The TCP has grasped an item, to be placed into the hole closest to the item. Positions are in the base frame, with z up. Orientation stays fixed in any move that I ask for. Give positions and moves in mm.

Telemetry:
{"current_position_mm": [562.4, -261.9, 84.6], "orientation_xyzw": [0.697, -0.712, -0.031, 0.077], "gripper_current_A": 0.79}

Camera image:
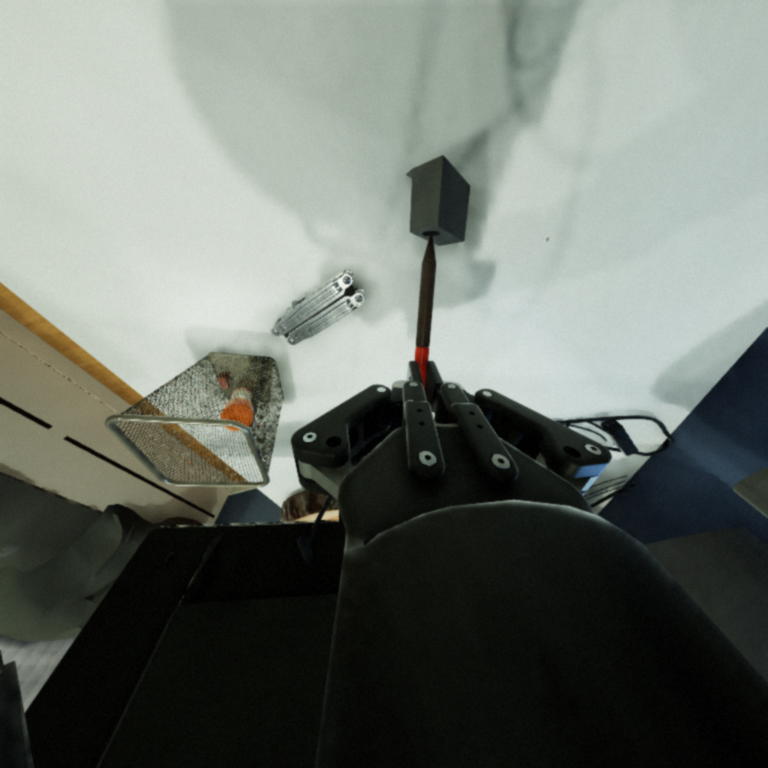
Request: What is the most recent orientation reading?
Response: [0.697, -0.712, -0.031, 0.077]
